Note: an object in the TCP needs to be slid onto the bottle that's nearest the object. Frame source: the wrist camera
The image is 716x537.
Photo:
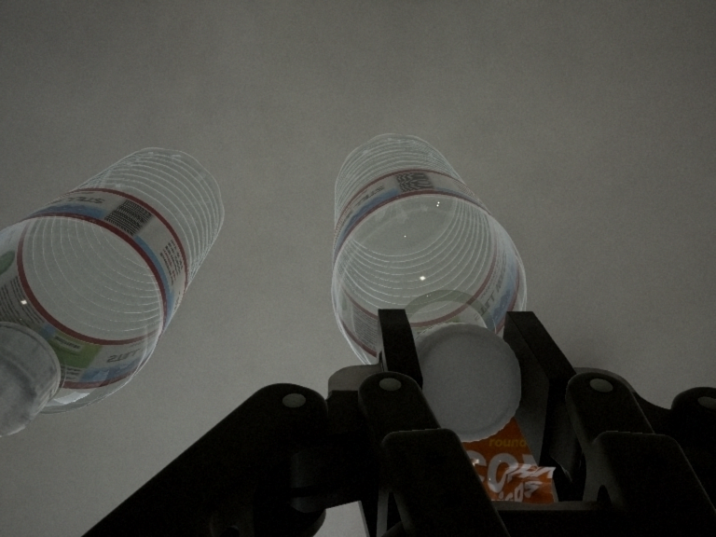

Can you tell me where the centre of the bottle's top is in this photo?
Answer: (444, 339)
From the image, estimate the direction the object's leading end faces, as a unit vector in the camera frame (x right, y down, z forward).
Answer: [-0.03, 0.08, 1.00]
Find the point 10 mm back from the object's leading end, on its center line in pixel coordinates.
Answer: (461, 381)
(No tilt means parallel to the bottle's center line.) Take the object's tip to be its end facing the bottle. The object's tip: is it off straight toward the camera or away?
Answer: Away, by 23°.
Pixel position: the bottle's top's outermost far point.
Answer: (458, 383)
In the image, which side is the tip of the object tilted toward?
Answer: Left
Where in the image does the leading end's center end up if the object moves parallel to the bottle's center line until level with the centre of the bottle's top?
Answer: (442, 340)
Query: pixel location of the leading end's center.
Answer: (454, 377)
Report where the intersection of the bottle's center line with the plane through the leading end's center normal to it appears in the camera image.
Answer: (456, 376)
